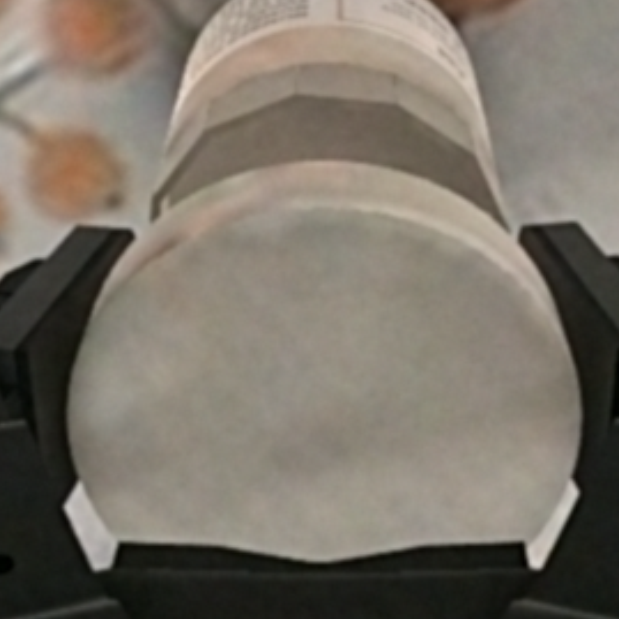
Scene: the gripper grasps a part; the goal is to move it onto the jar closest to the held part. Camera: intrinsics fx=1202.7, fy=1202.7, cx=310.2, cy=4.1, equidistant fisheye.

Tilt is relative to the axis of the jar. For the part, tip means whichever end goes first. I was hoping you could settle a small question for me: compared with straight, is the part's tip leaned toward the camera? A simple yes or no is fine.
No
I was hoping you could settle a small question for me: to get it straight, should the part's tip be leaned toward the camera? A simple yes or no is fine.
Yes
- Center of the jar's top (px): [326, 258]
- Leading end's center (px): [325, 385]
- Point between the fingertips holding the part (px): [327, 299]
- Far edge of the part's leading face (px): [321, 571]
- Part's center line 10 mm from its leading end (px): [324, 432]
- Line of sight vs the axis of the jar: 33.3°
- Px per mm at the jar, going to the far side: 6.3
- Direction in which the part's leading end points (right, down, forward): [0.02, -0.21, 0.98]
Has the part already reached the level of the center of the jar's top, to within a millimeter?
No
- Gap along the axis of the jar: 27.1 mm
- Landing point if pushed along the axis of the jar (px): [327, 256]
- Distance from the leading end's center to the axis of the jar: 0.2 mm
